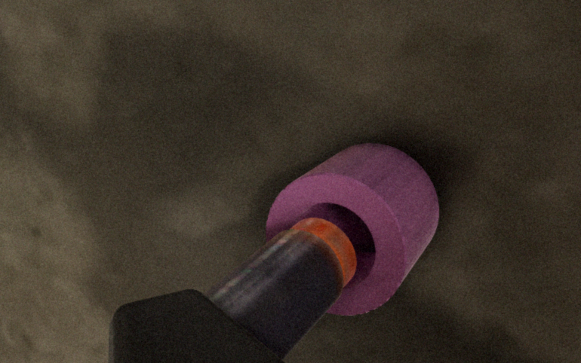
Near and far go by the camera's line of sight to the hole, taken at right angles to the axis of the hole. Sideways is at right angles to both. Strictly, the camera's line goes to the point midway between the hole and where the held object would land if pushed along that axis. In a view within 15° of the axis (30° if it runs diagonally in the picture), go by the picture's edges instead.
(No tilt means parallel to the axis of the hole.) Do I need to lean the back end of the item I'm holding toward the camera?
Yes.
